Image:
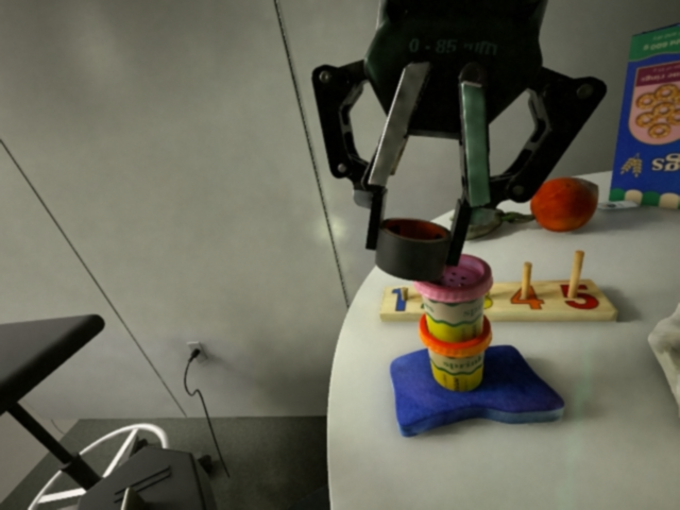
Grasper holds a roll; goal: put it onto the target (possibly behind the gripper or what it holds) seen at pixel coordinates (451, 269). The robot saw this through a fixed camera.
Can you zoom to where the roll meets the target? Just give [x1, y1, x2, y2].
[310, 130, 540, 360]
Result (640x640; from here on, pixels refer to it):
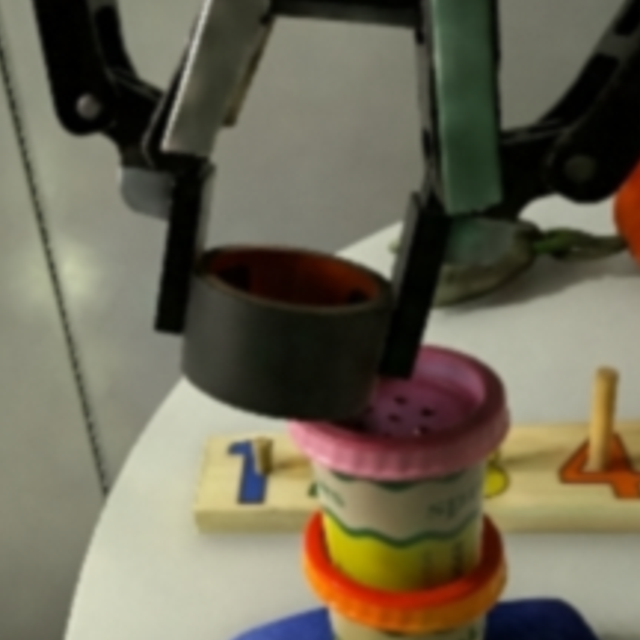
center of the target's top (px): (393, 387)
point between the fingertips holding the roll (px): (278, 350)
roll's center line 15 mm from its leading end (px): (284, 317)
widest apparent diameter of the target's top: 216 px
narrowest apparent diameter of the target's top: 105 px
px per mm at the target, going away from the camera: 2.2
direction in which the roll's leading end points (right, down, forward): [-0.07, 0.90, 0.42]
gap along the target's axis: 10.4 mm
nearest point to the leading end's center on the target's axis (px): (391, 350)
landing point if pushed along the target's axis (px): (278, 410)
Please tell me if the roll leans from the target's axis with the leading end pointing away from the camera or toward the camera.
toward
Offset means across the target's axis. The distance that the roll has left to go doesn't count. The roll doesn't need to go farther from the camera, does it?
Yes, it does.
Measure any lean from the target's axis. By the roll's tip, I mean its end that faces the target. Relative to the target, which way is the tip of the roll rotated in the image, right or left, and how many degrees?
Left, 15 degrees
